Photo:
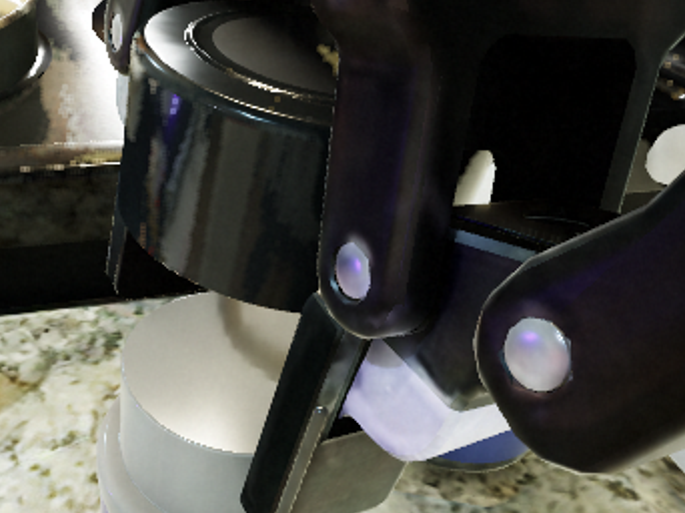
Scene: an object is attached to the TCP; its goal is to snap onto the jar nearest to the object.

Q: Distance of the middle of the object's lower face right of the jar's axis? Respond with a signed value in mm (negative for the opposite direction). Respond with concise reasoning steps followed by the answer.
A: Lower end at (282, 213), jar at (243, 361)
Gap along the axis ≈ 27.1 mm
Pushed straight on, it lands at (258, 362)
Its miss has a component of 15.2 px right
Scale that way ≈ 6.31 px/mm
Offset = 15.2 / 6.31 = 2.4 mm
Answer: 2.4
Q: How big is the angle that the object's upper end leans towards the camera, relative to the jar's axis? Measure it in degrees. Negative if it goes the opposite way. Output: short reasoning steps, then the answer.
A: If it were straight, the object would be seen about 61° from end-on
It's seen about 62° from end-on
Its upper end leans 62 - 61 = 1° away from the camera, so its lower end points towards the camera
Answer: -1
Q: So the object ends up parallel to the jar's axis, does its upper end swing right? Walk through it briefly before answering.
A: Lower end at (282, 213)
20 mm back along its center line: (319, 67)
If it were straight, that would be at (306, 66)
The difference has a component of 12.3 px right
At about 8.52 px/mm, that's 12.3 / 8.52 = 1.4 mm
Its upper end leans asin(1.4 / 20) = 4° that way, so its lower end points left
Answer: no
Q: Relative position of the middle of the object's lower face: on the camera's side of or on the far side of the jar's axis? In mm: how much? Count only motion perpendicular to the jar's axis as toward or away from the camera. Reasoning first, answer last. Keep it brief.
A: Lower end at (282, 213), jar at (243, 361)
Gap along the axis ≈ 27.1 mm
Pushed straight on, it lands at (258, 362)
Its miss has a component of 2.3 px away from the camera
Scale that way ≈ 4.15 px/mm
Offset = 2.3 / 4.15 = 0.6 mm
Answer: far side, 0.6 mm
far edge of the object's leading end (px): (291, 146)
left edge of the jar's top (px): (123, 342)
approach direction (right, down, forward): [-0.06, 0.78, 0.63]
